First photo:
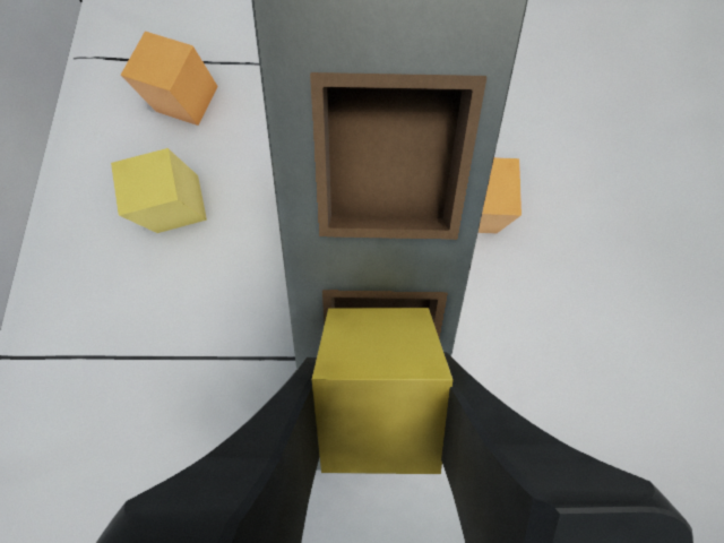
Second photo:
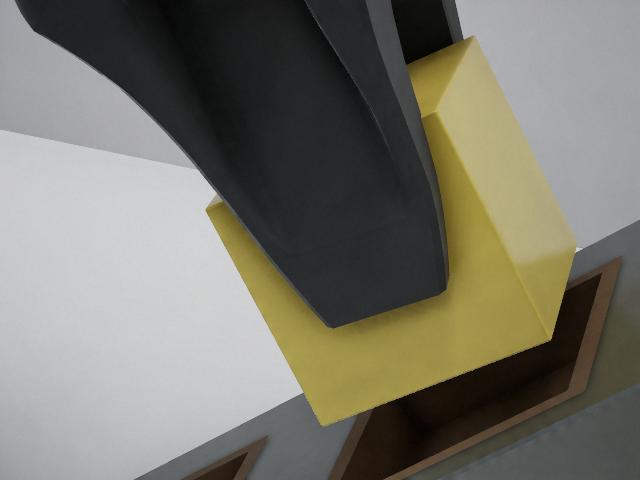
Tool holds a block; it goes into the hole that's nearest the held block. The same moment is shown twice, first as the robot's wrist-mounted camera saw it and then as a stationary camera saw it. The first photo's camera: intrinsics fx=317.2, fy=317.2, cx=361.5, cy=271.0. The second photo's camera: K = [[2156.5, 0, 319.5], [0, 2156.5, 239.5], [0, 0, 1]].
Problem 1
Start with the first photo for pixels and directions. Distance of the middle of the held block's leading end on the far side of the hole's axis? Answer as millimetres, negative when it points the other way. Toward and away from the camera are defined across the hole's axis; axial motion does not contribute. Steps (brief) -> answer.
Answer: The first photo: leading end at (378, 349), hole at (381, 339)
The second photo: leading end at (454, 333), hole at (469, 385)
Let g be the gap along the axis, d the offset away from the first photo's camera, and s the offset to the right in the first photo
s ≈ -1.9 mm
In the first photo it looks 4.1 mm out along the axis: 0.67 g + 0.74 d + 0.01 s = 4.1
In the second photo it looks 8.5 mm out along the axis: 0.95 g + 0.09 d - 0.28 s = 8.5
Solving: g = 8.6 mm, d = -2.2 mm
Answer: -2.2
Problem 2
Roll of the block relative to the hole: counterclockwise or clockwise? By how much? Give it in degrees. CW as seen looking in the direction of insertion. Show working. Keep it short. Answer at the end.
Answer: Across its leading end, its midline runs from (330, 349) to (425, 349)
Matched to the hole, that would run from (330, 348) to (425, 350)
So it's rolled about 2° counterclockwise
Answer: counterclockwise, 2°
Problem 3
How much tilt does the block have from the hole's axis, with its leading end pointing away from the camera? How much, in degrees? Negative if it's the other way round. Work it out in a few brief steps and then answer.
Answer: If it were straight, the block would be seen about 44° from end-on
It's seen about 37° from end-on
Its back end leans 44 - 37 = 7° closer to the camera, so its leading end points farther from the camera
Answer: 7
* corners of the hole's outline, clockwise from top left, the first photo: (331, 297), (438, 299), (425, 375), (334, 373)
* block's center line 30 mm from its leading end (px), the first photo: (380, 405)
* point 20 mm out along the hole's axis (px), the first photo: (384, 374)
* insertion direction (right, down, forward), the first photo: [0.01, -0.50, 0.87]
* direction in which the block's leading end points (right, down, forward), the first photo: [0.02, -0.40, 0.92]
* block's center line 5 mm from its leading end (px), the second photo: (440, 307)
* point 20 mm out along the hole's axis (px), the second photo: (403, 286)
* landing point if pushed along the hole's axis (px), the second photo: (482, 374)
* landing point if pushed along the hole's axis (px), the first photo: (377, 335)
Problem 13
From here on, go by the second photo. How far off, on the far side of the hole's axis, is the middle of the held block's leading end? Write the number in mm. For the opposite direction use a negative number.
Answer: 1.2
